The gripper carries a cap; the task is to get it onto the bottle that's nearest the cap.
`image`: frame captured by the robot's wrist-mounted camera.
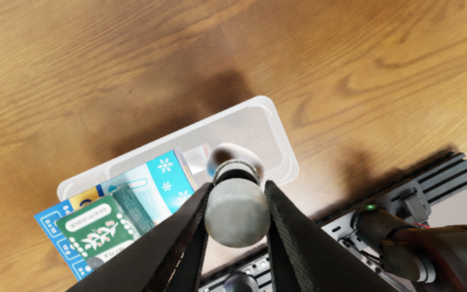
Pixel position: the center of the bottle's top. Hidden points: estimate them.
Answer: (236, 191)
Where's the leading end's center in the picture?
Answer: (237, 204)
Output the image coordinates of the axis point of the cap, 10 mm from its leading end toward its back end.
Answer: (237, 217)
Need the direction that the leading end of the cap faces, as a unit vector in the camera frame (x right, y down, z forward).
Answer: [0.02, -0.31, 0.95]
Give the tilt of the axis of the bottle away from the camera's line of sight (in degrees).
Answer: 20°
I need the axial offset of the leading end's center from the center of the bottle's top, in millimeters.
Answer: 4 mm
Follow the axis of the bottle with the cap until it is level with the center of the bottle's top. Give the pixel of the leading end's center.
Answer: (237, 200)
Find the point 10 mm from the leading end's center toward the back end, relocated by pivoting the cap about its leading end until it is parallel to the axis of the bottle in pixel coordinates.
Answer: (237, 213)
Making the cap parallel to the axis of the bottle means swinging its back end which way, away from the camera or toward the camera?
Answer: Toward
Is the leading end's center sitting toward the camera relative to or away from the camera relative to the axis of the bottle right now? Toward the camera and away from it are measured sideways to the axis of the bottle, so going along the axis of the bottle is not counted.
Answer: Away
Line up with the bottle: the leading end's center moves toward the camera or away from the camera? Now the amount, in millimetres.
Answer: Toward, 6 mm
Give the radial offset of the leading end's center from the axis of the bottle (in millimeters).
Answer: 6 mm
